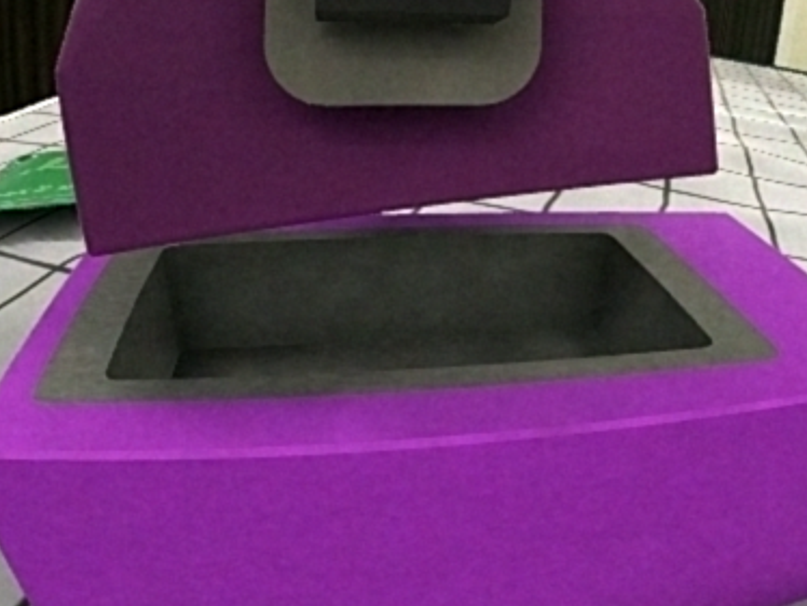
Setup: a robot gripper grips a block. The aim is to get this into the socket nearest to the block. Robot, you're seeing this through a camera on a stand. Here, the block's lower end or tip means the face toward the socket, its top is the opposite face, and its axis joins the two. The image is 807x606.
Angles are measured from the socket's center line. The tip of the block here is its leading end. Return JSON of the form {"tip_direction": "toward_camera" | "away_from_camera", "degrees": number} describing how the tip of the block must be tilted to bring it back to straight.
{"tip_direction": "away_from_camera", "degrees": 13.4}

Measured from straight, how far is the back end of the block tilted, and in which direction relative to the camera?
13.4°, away from the camera

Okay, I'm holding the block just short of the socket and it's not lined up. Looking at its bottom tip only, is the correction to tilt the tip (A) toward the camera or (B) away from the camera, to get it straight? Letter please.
B

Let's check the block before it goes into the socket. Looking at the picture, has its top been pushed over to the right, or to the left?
Left

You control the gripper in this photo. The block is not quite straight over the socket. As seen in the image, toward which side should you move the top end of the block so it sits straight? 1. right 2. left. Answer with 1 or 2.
1

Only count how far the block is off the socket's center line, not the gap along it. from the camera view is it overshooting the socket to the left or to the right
to the left

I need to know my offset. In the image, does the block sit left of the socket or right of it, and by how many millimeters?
Left of it, 0.9 mm
